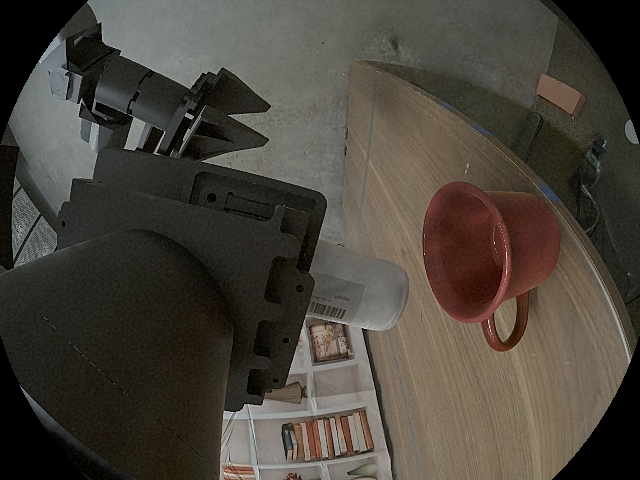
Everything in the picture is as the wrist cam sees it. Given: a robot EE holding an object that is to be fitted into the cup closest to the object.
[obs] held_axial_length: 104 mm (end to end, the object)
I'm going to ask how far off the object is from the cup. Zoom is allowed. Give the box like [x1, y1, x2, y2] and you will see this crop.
[230, 90, 570, 430]
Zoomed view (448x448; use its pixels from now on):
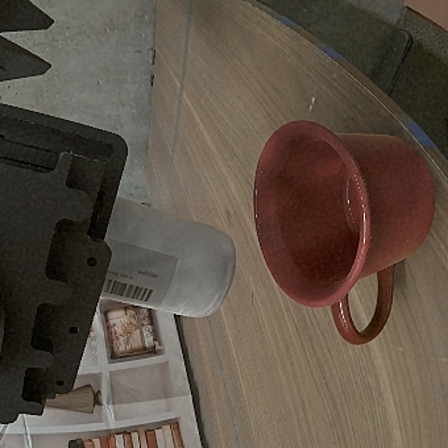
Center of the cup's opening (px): (296, 216)
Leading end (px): (219, 276)
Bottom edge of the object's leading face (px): (210, 313)
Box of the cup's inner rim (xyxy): [255, 128, 359, 300]
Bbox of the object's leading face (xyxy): [204, 238, 238, 313]
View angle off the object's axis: 68°
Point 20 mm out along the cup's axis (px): (264, 221)
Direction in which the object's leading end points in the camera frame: [0.96, 0.28, 0.00]
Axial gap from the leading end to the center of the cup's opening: 36.2 mm
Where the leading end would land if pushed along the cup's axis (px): (275, 263)
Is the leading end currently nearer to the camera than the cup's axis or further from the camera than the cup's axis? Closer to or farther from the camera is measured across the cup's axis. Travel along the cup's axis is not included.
Further
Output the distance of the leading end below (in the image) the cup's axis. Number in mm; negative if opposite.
22.8
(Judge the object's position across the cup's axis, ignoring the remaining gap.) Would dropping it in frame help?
No
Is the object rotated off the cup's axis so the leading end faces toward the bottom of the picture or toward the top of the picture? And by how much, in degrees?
Down, 23°
